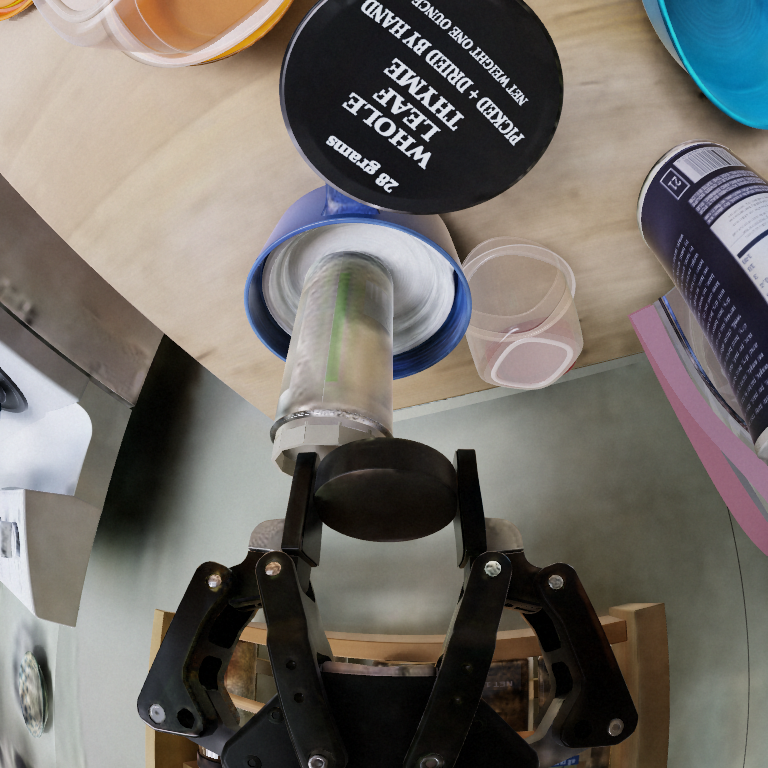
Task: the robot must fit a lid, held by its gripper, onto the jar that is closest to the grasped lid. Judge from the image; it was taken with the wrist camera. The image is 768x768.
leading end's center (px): x=386, y=482
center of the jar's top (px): x=329, y=468
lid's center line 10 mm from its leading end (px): x=385, y=506
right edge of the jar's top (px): x=388, y=470
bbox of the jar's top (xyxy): [272, 442, 387, 487]
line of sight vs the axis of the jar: 68.4 degrees
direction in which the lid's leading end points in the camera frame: [0.02, -0.65, 0.76]
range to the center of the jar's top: 14.5 cm
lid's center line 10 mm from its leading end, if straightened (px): x=386, y=509
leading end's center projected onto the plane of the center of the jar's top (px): x=386, y=466
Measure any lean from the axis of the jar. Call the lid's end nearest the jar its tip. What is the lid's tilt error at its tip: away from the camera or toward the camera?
The tip is off by 14.5° away from the camera.
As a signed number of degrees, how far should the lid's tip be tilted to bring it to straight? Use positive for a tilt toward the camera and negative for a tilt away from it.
+14.5°
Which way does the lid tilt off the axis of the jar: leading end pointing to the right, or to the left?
right
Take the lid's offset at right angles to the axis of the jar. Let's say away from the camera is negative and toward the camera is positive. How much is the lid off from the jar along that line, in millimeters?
+4.8 mm
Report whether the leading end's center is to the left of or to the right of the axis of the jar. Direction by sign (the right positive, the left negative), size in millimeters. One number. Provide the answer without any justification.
21.0
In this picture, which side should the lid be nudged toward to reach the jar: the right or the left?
It should be nudged toward the left.
